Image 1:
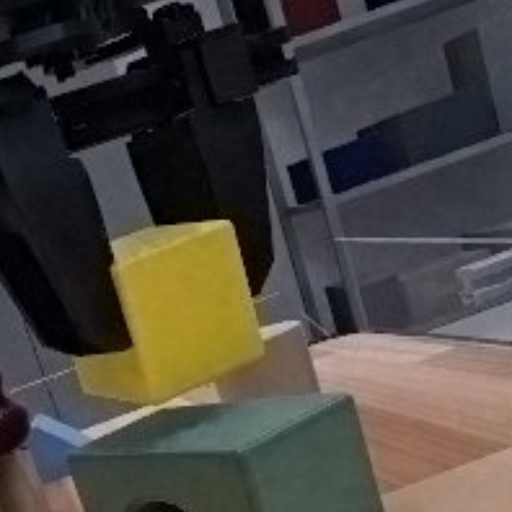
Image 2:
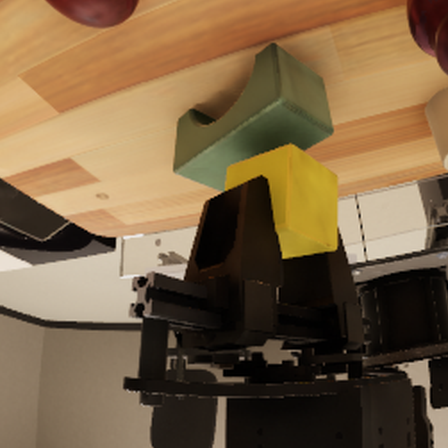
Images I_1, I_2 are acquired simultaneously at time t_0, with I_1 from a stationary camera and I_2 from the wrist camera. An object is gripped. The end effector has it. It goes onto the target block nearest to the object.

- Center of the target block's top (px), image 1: [193, 424]
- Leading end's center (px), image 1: [172, 376]
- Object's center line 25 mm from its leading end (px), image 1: [141, 261]
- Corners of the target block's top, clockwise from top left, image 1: [60, 453], [162, 406], [353, 388], [236, 448]
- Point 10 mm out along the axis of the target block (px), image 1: [178, 377]
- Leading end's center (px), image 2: [283, 170]
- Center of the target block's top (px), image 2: [248, 156]
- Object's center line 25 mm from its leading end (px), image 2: [280, 236]
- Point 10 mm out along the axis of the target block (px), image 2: [249, 178]
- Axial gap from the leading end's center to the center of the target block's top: 8.8 mm
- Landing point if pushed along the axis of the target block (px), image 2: [281, 149]
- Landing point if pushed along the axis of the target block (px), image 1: [185, 414]

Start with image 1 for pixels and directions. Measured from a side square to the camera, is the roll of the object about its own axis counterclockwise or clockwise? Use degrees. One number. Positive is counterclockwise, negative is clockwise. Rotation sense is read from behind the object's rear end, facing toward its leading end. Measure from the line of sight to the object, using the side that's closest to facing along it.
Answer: 31

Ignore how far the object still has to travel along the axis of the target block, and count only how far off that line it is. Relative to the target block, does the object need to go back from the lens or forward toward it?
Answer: Forward toward the lens, 12.9 mm.

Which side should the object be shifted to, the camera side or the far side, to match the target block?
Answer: The camera side, 12.9 mm.

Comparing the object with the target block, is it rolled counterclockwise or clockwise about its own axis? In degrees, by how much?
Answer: Clockwise, 5°

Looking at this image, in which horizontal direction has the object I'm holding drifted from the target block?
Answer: To the left.

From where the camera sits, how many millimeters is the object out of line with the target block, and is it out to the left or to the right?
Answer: 1.0 mm, to the left

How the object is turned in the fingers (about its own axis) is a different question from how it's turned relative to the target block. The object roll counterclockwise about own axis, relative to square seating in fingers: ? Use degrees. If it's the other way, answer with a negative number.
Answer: -2

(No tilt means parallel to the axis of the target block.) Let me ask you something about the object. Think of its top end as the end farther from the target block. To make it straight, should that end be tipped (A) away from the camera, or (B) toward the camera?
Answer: A

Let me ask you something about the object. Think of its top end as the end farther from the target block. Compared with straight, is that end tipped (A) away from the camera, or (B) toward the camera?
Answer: B

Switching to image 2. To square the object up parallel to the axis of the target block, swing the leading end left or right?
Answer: Left

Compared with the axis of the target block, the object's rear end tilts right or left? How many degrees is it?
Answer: Left, 7°
